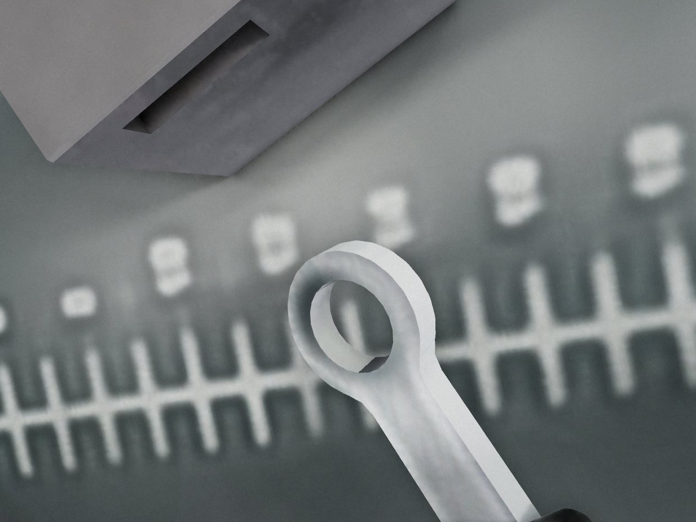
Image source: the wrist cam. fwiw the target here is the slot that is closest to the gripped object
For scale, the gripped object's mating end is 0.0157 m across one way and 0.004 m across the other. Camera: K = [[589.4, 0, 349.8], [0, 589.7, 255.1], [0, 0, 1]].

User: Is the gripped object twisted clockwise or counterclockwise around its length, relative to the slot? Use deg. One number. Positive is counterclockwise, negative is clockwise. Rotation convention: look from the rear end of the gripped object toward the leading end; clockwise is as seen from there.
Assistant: 21.3

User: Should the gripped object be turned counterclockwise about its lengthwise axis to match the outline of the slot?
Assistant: No

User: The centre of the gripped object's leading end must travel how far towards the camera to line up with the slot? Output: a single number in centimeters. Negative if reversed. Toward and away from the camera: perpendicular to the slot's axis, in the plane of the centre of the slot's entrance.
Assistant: 0.27

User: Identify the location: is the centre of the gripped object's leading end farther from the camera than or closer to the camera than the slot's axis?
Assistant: Farther

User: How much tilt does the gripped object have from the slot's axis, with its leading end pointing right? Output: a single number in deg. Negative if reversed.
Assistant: 1.1

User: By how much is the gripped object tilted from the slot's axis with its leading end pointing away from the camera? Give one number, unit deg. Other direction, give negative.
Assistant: 0.8

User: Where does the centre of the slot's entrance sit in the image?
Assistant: (196,81)

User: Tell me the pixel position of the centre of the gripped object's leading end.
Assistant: (318,254)

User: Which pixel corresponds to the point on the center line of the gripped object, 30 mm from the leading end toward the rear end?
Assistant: (474,494)

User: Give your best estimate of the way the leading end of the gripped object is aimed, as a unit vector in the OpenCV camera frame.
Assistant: [-0.55, -0.83, 0.05]

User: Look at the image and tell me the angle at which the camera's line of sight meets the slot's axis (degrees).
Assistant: 66.7°

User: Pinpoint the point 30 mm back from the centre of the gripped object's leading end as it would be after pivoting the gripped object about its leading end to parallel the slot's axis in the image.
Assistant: (478,489)

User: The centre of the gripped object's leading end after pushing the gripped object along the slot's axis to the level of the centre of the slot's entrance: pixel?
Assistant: (204,88)
